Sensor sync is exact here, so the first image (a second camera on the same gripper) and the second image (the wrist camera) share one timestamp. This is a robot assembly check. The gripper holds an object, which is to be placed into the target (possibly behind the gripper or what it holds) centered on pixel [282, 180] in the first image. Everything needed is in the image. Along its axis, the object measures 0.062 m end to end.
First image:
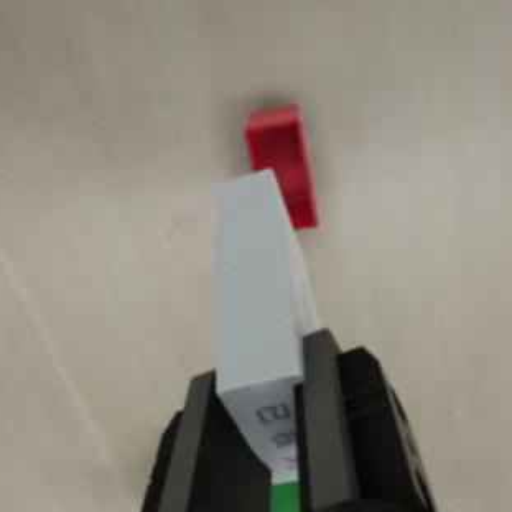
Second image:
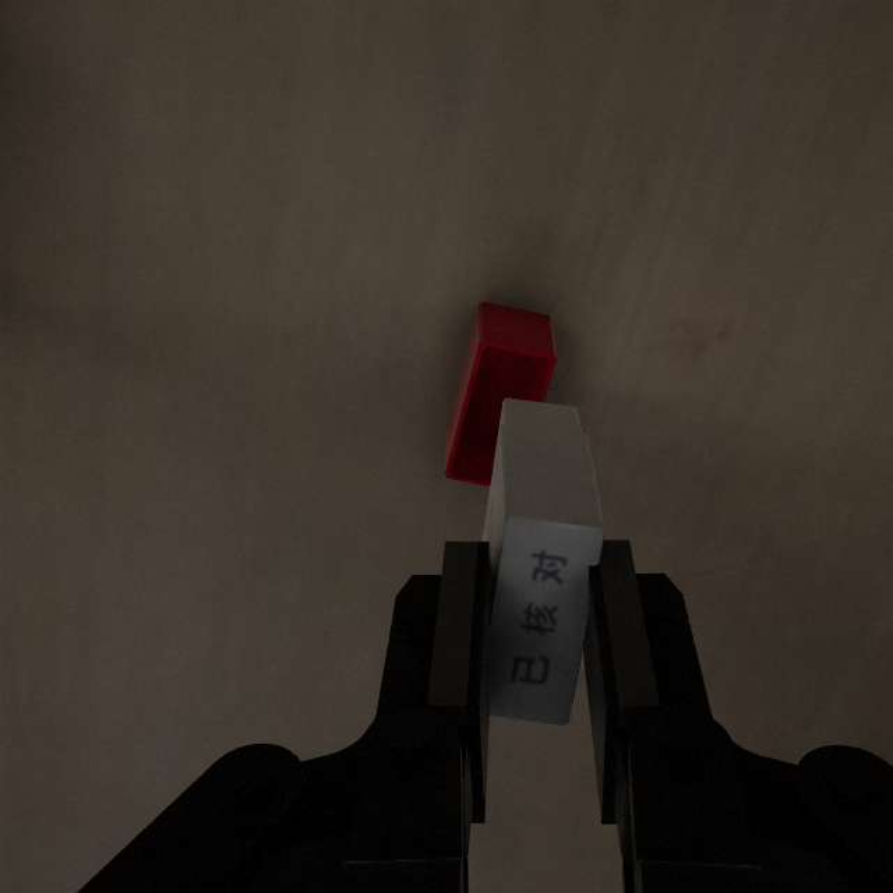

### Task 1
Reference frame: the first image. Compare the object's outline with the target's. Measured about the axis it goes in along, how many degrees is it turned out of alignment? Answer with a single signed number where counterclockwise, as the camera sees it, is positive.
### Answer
+6 degrees

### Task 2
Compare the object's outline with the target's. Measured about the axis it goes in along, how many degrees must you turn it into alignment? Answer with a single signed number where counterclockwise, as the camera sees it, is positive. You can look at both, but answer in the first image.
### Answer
-6 degrees

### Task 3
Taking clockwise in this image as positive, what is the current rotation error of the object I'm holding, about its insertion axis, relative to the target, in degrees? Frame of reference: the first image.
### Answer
-6°

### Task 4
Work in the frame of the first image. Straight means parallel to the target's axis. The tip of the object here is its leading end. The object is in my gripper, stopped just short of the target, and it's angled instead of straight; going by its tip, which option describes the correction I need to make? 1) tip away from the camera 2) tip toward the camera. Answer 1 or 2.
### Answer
1

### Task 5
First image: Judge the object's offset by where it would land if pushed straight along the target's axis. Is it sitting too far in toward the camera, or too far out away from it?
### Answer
Too far out away from it

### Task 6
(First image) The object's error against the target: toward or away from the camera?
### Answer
Away

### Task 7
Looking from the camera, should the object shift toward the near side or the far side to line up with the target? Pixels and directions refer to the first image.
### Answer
Near side

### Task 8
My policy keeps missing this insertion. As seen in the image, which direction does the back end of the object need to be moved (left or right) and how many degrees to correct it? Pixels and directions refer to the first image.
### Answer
Left, 7 degrees

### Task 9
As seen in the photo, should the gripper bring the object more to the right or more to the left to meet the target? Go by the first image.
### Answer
It should bring it more to the right.

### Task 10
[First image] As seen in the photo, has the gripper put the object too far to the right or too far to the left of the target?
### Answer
It has put it too far to the left.

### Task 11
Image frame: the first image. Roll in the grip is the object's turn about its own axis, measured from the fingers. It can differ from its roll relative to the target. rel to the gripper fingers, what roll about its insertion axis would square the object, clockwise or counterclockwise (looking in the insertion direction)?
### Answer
counterclockwise

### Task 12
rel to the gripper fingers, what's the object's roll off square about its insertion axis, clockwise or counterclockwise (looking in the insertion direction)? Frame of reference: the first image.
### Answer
clockwise
